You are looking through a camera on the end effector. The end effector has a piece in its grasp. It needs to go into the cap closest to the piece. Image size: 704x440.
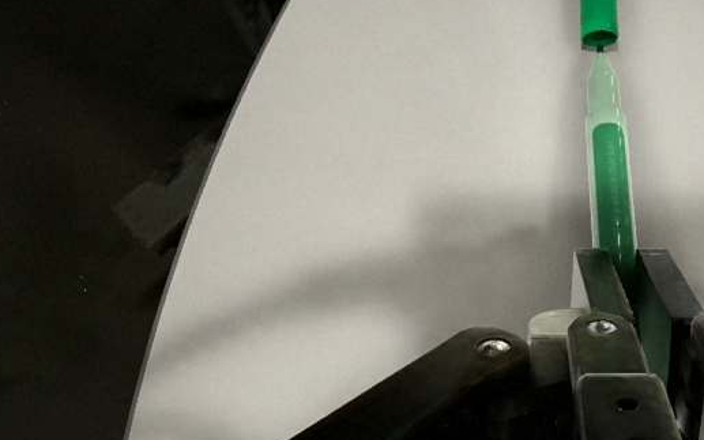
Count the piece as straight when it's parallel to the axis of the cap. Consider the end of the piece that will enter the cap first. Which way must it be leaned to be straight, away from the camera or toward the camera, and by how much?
Toward the camera, 13.9°
